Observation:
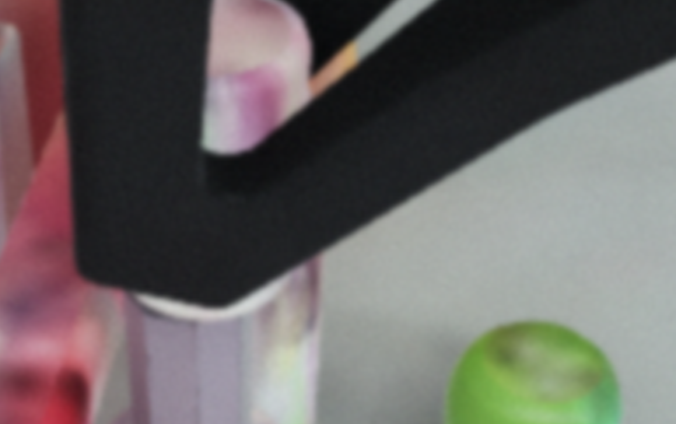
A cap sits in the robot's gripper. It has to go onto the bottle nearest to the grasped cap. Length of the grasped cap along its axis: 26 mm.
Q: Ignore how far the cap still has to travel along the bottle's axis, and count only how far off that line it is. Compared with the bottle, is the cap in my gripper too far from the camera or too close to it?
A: It's too close to the camera.
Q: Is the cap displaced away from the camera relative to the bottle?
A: No
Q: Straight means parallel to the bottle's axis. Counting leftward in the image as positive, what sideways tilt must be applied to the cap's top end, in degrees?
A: 2°
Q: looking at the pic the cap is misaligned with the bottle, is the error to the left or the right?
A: to the right
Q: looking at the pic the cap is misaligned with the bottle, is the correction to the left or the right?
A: to the left
